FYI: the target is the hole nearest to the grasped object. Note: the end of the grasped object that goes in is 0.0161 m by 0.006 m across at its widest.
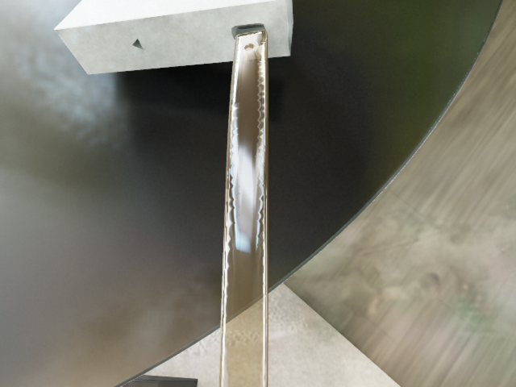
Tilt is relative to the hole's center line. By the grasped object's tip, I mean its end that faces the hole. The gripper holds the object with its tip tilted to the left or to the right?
The tip is tilted to the left.
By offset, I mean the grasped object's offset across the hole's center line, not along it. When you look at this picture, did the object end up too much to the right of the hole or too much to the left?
right
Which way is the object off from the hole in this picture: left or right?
right
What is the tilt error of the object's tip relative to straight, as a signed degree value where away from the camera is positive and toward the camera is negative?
-2°
